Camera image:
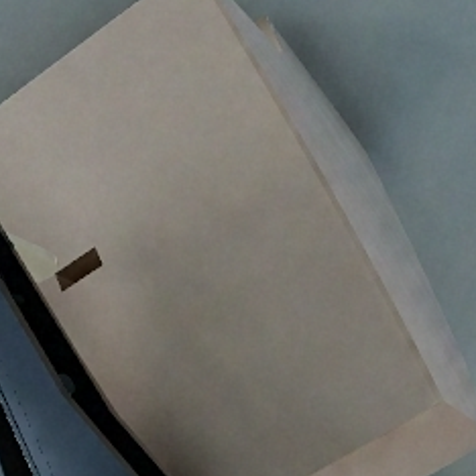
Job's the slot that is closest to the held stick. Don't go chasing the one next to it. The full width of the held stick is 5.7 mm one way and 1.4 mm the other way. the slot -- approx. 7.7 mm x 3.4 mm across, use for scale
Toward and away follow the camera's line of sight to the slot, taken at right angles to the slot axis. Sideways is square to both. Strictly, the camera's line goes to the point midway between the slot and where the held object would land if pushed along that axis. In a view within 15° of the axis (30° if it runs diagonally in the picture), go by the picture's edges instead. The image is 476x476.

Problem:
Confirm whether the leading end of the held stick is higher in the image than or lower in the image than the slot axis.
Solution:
lower
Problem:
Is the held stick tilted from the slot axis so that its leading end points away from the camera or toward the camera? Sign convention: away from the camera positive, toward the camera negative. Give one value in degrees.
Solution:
-15
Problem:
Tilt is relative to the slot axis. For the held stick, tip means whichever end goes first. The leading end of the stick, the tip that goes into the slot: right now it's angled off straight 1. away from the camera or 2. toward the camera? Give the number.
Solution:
2
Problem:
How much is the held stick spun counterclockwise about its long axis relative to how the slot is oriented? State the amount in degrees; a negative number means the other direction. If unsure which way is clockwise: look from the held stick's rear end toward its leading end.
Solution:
-4
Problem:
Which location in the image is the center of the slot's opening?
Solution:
[78, 269]
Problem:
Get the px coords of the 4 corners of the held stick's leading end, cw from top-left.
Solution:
[40, 277], [62, 259], [64, 267], [41, 284]
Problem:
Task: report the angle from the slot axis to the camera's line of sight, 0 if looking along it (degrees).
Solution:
36
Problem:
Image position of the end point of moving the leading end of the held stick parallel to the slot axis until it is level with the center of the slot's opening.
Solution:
[72, 282]
